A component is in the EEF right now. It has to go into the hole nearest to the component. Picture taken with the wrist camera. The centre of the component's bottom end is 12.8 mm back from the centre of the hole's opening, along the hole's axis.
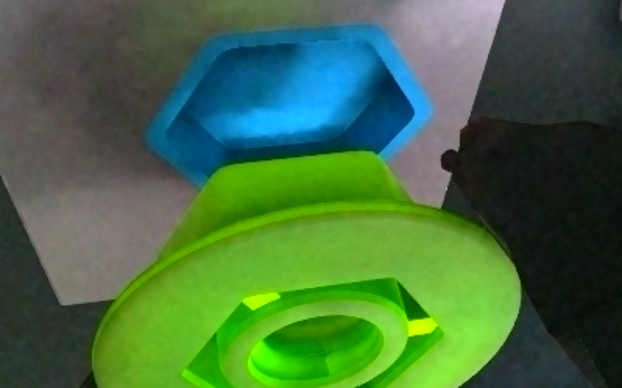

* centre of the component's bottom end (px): [295, 239]
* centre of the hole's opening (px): [293, 125]
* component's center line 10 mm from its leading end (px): [313, 333]
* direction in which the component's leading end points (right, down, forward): [-0.17, -0.61, 0.78]
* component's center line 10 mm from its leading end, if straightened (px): [311, 338]
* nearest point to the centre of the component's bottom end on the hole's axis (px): [311, 225]
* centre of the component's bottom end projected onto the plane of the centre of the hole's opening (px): [279, 139]
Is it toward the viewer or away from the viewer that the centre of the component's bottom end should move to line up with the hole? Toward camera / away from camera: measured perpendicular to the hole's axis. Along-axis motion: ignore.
toward
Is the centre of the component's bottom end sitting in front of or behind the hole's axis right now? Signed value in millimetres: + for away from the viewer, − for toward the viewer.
1.9
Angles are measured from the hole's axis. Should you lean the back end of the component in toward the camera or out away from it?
away
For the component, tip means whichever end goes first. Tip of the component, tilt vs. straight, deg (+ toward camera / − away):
-6°
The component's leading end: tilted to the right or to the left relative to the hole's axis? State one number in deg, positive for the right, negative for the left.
-1
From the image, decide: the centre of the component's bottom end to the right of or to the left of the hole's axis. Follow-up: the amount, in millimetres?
1.7 mm left
